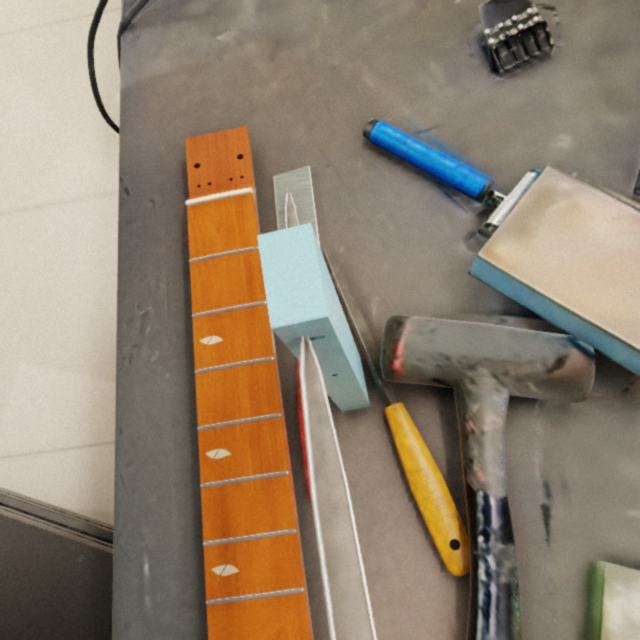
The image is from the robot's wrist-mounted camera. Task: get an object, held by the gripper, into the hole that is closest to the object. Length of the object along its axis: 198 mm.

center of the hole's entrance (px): (311, 338)
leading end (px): (304, 336)
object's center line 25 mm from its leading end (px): (318, 420)
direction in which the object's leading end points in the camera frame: [-0.16, -0.89, 0.43]
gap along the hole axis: 0.5 mm
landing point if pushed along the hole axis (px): (304, 334)
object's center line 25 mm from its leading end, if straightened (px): (318, 422)
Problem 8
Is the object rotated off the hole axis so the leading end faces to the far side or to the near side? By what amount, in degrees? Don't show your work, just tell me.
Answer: 6 degrees to the far side
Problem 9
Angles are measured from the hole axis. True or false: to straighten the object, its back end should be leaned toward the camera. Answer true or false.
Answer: false
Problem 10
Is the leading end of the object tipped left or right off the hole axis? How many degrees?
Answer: 0 degrees
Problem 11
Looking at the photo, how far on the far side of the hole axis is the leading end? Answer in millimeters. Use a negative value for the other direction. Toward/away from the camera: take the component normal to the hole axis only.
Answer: -5.1
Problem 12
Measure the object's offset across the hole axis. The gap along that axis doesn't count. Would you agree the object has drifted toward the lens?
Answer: Yes
